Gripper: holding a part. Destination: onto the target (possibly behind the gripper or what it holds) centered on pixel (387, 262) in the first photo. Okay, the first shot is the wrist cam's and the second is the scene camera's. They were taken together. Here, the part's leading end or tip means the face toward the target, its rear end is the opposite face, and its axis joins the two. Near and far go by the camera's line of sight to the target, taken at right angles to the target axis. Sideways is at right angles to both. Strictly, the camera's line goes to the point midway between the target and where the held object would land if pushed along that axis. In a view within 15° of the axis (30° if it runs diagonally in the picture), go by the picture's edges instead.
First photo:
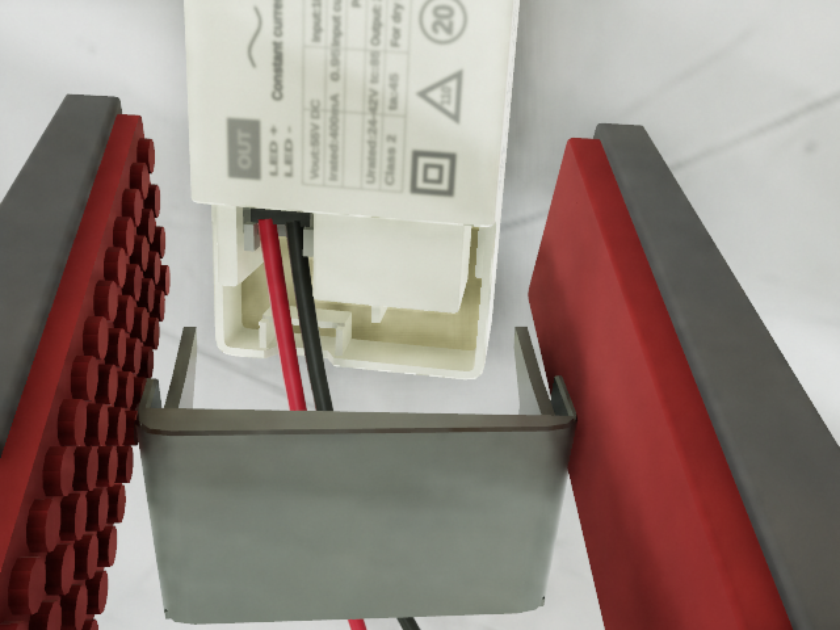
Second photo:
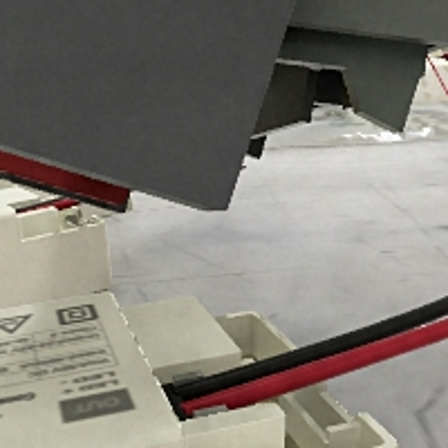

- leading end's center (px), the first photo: [357, 409]
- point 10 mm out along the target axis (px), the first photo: [373, 285]
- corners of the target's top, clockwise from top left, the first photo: [312, 209], [466, 219], [460, 314], [313, 302]
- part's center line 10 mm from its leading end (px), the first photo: [359, 471]
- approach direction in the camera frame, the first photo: [0.13, -0.33, 0.93]
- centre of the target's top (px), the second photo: [172, 326]
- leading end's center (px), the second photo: [236, 147]
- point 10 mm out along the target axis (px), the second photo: [167, 259]
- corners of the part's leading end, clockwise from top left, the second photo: [125, 153], [200, 119], [403, 138], [257, 164]
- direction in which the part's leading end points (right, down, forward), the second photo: [-0.06, 0.98, 0.17]
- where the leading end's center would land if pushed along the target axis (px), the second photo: [238, 311]
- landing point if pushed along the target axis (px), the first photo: [391, 335]

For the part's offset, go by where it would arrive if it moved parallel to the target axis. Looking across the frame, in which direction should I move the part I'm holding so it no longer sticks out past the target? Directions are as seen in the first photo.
To the left.

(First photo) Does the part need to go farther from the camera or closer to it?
Closer to the camera, by 9.0 mm.

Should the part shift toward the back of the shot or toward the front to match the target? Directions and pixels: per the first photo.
Toward the front

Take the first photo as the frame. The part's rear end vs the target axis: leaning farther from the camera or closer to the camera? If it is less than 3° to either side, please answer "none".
farther

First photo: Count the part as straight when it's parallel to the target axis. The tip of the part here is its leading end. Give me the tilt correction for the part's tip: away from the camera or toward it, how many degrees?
Away from the camera, 5.6°

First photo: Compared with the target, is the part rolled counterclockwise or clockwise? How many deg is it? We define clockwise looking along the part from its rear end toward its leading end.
1.0° clockwise

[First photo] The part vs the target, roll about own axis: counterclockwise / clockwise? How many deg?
1.0° clockwise

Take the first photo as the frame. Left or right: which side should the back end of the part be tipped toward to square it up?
Left

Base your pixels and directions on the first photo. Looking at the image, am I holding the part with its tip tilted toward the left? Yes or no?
Yes

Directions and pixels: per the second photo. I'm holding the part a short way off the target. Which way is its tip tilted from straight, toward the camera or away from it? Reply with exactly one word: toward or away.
toward

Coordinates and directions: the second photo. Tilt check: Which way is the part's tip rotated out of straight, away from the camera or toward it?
The tip is rotated 16.0° toward the camera.
